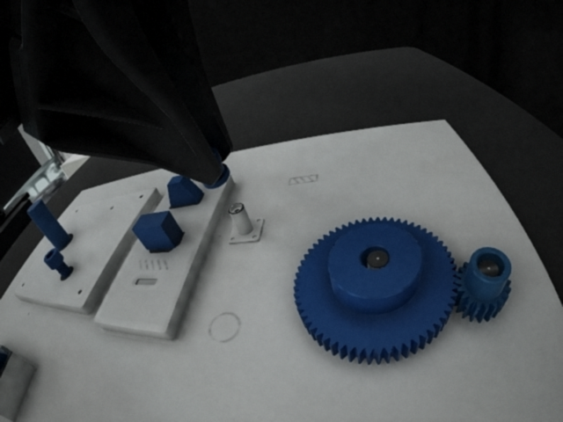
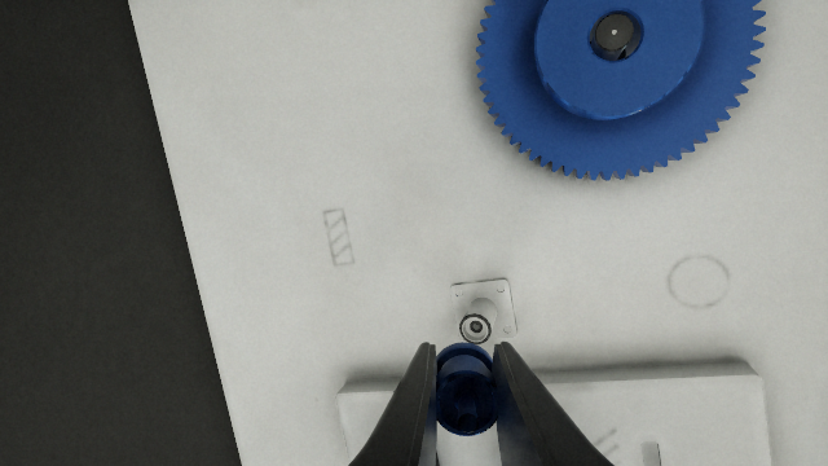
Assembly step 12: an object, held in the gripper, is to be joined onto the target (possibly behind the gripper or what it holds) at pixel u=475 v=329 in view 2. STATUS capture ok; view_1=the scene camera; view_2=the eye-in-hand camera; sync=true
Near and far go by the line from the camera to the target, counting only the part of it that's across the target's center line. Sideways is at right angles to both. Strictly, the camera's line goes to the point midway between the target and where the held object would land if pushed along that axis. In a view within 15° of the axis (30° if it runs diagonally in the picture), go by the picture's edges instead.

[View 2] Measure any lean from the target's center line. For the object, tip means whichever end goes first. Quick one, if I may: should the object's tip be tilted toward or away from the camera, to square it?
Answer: Toward

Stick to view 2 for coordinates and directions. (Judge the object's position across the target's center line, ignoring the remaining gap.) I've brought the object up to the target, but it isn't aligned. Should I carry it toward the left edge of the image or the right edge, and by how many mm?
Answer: The left edge, 1.3 mm

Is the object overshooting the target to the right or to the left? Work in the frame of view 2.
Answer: right

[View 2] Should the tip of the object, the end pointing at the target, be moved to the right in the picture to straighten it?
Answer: Yes

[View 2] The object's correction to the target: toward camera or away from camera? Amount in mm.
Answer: Toward camera, 2.5 mm.
